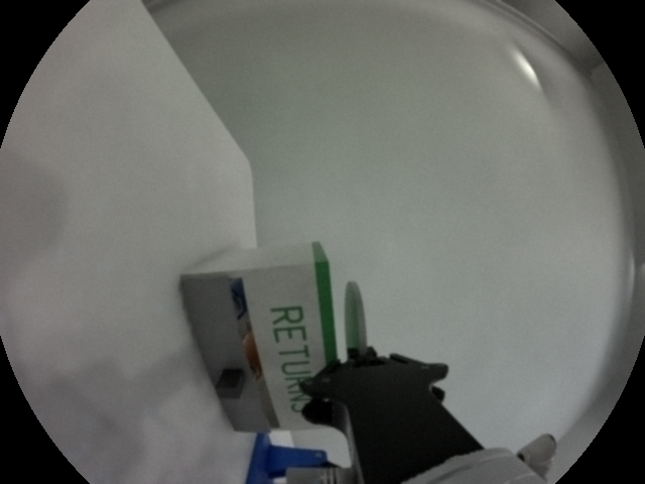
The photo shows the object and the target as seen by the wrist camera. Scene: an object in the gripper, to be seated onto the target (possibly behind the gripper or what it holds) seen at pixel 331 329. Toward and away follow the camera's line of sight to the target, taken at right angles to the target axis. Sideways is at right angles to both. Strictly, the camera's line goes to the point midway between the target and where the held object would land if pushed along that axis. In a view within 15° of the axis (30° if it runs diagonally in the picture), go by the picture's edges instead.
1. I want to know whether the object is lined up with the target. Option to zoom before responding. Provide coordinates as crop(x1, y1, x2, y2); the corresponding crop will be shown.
crop(130, 124, 490, 484)
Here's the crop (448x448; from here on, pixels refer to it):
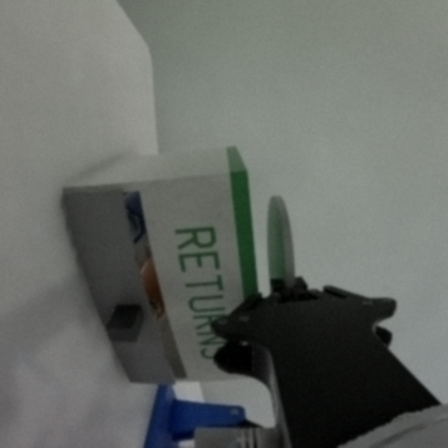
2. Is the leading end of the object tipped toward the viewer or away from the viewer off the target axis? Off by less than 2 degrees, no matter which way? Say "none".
none
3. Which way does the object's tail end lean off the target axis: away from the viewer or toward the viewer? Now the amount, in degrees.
0 degrees
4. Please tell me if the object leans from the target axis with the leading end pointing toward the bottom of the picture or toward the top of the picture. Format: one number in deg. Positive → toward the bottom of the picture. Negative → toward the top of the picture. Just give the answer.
-4
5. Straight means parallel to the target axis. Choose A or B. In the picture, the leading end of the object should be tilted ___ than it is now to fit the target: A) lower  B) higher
A
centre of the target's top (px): (250, 256)
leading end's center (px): (274, 260)
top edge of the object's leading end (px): (270, 197)
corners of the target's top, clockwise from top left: (236, 145), (247, 170), (266, 376), (251, 294)
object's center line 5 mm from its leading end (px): (280, 260)
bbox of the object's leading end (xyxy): [267, 196, 285, 325]
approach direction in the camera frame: [-0.99, 0.10, -0.05]
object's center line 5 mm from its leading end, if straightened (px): (280, 260)
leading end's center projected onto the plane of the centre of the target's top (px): (252, 263)
